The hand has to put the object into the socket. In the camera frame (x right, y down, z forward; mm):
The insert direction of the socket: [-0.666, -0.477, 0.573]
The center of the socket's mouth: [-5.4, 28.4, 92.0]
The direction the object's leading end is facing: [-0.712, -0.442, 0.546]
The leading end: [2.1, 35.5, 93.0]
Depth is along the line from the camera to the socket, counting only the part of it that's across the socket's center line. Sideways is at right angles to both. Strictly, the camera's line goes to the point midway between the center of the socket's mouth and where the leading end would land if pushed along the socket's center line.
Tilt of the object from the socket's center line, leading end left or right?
left
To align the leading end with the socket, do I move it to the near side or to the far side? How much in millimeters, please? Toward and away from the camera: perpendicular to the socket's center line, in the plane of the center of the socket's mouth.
near side, 6.9 mm
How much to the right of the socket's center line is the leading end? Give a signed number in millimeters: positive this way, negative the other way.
0.7
